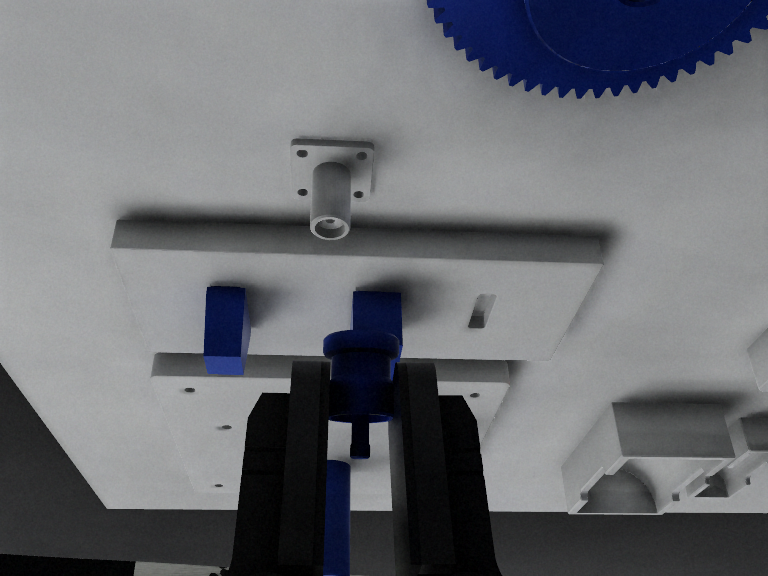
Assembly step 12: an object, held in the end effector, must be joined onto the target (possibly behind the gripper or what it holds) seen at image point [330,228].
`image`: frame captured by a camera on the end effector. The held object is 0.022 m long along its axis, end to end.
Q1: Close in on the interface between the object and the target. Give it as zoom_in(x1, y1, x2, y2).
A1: zoom_in(200, 140, 530, 470)
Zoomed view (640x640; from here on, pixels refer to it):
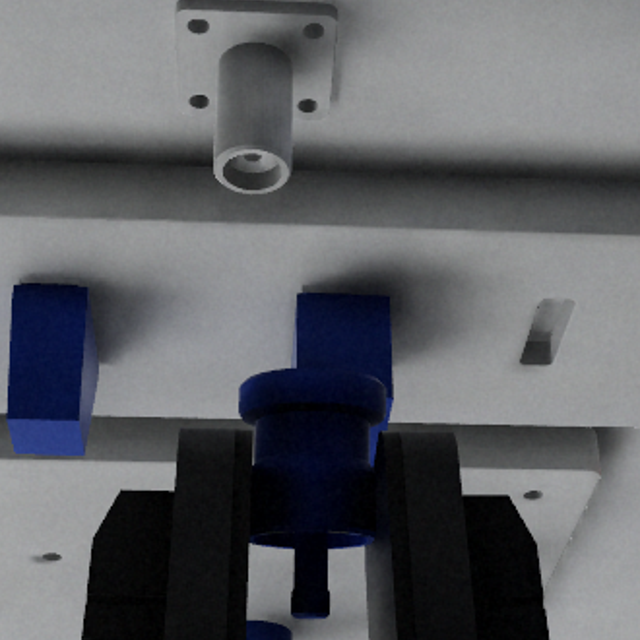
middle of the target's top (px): (252, 172)
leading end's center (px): (312, 385)
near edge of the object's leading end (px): (314, 366)
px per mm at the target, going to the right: 9.5
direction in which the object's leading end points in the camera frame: [0.00, -0.95, 0.31]
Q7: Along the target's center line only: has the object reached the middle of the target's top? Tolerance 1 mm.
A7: no
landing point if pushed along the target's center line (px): (312, 190)
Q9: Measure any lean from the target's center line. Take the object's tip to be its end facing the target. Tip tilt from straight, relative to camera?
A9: 15.2° toward the camera.
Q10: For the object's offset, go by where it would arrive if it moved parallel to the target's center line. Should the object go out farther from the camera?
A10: No
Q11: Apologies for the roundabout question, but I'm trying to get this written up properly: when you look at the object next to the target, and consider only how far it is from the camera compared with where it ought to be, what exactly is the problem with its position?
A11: It's too far from the camera
